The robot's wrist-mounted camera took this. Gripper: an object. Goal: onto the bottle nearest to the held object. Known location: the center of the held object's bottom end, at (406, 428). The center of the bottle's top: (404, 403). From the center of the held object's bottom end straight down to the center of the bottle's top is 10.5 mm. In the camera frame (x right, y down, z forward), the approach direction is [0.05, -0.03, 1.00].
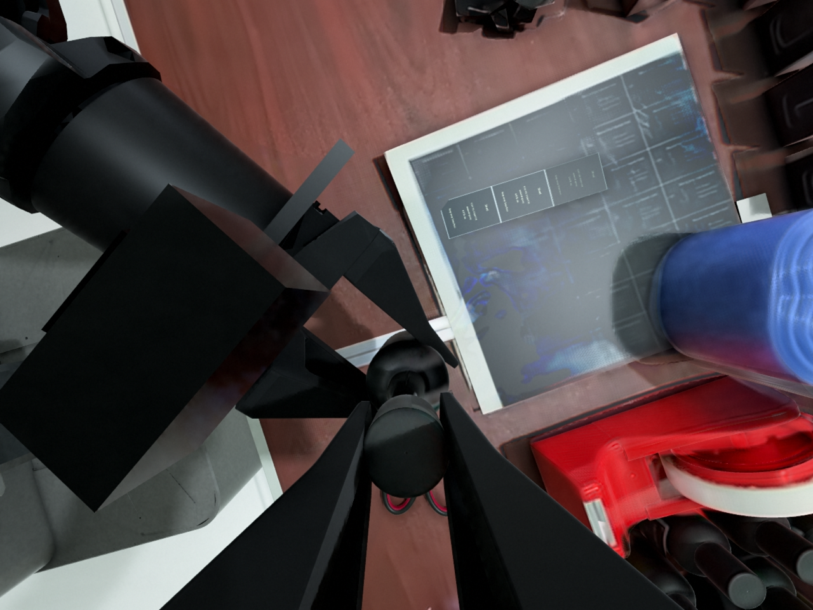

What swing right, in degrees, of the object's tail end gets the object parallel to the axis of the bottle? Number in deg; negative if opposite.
-1
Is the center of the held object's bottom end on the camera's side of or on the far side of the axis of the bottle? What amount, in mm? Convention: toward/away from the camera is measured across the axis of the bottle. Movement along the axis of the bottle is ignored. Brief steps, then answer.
Leading end at (406, 428), bottle at (404, 403)
Gap along the axis ≈ 10.5 mm
Pushed straight on, it lands at (408, 417)
Its miss has a component of 13.0 px away from the camera
Scale that way ≈ 2.95 px/mm
Offset = 13.0 / 2.95 = 4.4 mm
Answer: 4.4 mm to the far side
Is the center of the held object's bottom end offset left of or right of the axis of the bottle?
right
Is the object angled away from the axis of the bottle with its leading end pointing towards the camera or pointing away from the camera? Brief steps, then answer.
If it were straight, the object would be seen about 20° from end-on
It's seen about 11° from end-on
Its tail end leans 20 - 11 = 9° towards the camera, so its leading end points away from the camera
Answer: away
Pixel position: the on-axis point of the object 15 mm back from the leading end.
(406, 440)
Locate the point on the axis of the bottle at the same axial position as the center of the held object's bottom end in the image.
(402, 413)
